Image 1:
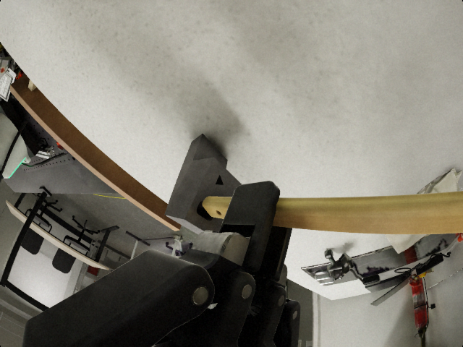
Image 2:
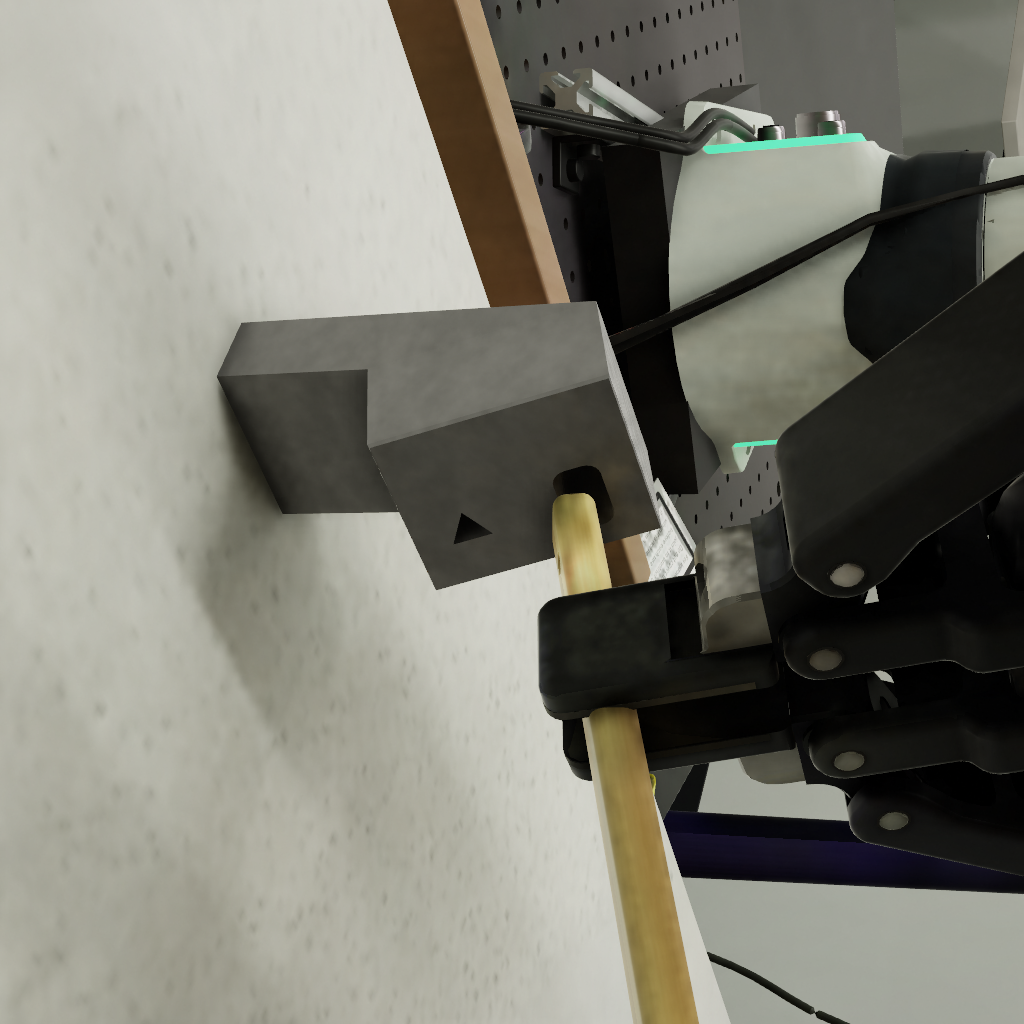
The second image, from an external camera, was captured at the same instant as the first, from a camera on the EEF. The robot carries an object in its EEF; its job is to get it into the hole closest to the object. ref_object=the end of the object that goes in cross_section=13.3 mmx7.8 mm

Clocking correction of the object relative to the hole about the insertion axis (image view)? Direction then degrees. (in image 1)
CCW 16.6 deg
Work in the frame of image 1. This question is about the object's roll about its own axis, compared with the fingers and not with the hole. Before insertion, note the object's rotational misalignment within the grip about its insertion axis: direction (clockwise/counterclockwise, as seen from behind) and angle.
Clockwise, 13.9°
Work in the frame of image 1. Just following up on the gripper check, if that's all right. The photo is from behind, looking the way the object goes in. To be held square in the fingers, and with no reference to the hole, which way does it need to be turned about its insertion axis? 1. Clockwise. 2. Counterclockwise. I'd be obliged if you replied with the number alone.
2
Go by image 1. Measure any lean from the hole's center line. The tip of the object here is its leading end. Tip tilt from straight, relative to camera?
3.5° away from the camera.
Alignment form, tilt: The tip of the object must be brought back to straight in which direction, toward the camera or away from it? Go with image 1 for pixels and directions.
The tip must be brought back 3.5° toward the camera.
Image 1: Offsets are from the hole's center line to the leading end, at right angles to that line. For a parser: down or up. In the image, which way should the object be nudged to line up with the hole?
down
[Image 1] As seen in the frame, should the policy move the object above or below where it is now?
Below
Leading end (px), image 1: (208, 206)
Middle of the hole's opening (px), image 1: (206, 211)
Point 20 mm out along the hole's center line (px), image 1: (229, 214)
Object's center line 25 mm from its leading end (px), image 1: (237, 209)
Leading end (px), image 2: (572, 513)
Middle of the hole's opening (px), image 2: (583, 498)
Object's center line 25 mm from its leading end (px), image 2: (589, 610)
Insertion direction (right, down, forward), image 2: [-0.06, -0.64, 0.77]
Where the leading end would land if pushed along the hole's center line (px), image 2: (571, 507)
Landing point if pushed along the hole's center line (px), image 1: (206, 206)
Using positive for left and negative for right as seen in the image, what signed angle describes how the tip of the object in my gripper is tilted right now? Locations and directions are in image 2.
1.9°
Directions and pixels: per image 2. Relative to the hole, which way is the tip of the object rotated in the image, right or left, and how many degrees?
Left, 1.9 degrees
